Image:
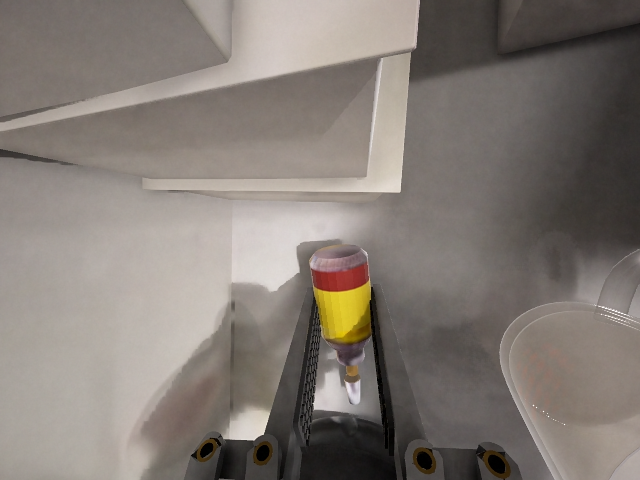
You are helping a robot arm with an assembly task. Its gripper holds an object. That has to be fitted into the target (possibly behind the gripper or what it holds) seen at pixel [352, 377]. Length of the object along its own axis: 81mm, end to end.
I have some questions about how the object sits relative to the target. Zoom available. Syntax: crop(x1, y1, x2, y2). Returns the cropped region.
crop(310, 330, 410, 430)
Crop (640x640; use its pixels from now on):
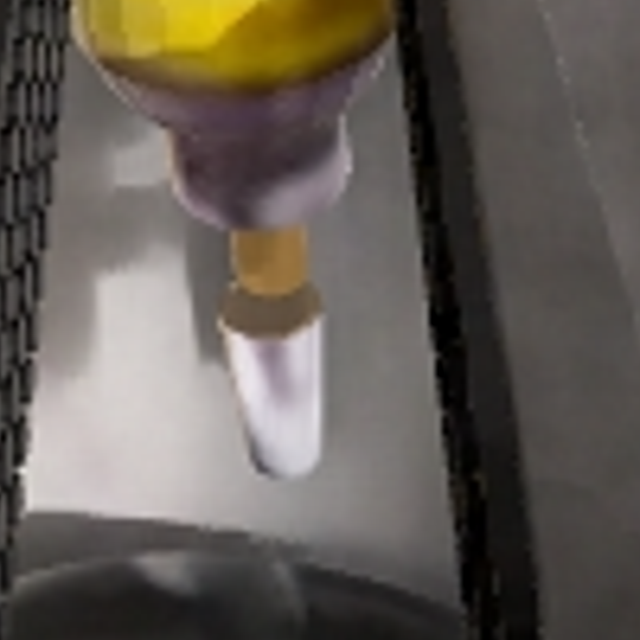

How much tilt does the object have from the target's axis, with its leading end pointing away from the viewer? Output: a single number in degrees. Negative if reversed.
7

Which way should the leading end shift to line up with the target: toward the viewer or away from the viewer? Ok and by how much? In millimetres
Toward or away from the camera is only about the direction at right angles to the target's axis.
4 mm away
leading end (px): (272, 267)
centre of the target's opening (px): (269, 305)
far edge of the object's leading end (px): (269, 239)
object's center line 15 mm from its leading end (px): (256, 137)
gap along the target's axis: 7 mm
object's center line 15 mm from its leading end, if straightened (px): (257, 125)
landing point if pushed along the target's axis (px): (279, 333)
